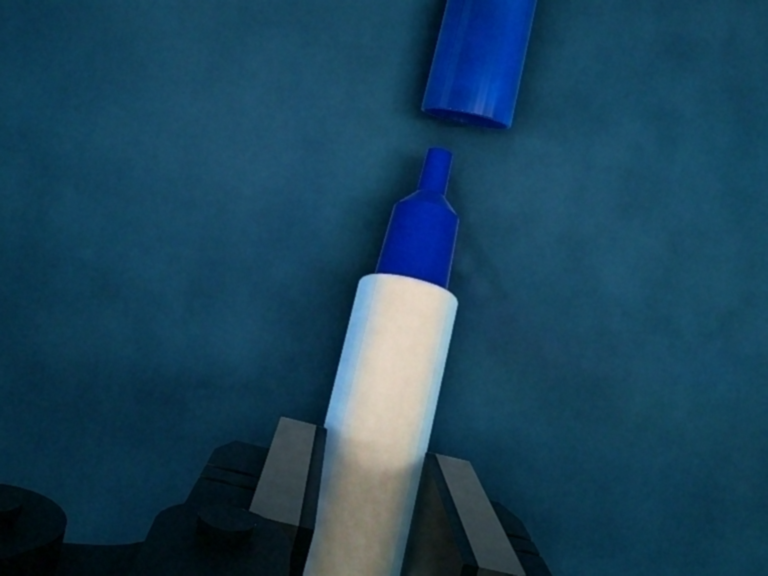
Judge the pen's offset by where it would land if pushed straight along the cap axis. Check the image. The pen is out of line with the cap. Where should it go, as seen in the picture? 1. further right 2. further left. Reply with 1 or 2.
1

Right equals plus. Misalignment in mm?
-2.7 mm

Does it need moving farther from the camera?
Yes.

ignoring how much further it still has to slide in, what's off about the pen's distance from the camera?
it's too close

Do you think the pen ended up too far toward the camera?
Yes

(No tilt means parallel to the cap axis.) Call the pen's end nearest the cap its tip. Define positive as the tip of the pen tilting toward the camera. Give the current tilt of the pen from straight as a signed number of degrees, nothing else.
-20

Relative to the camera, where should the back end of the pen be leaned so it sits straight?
Away from the camera
